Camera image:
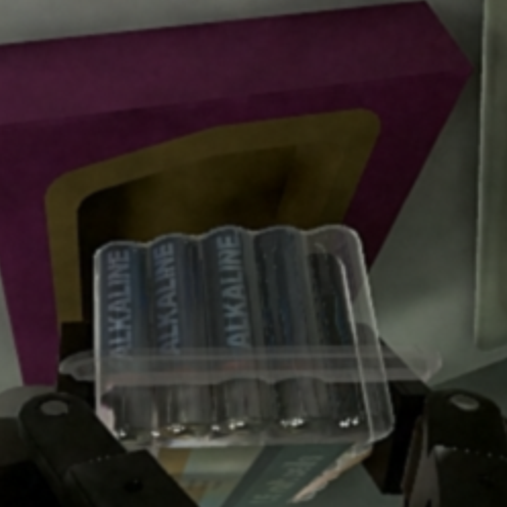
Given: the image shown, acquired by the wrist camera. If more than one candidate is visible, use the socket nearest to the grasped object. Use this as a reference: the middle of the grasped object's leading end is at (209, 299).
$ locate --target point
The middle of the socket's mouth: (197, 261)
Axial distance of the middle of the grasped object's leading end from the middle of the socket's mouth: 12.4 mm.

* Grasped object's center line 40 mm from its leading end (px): (223, 462)
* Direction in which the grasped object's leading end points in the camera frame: [-0.03, -0.91, 0.41]
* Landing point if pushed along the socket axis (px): (196, 259)

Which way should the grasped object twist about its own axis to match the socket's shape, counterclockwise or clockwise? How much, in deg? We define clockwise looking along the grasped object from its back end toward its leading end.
Clockwise, 1°

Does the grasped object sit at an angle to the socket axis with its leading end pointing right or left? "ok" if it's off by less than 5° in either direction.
Right

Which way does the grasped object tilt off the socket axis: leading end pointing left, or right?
Right

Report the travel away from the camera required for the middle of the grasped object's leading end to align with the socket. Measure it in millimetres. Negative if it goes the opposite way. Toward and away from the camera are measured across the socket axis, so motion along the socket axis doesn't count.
+1

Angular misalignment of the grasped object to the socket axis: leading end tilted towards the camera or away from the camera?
Towards

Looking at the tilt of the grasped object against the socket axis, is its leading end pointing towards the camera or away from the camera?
Towards

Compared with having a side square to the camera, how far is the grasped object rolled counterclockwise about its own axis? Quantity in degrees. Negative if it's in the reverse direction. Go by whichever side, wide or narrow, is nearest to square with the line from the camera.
-9
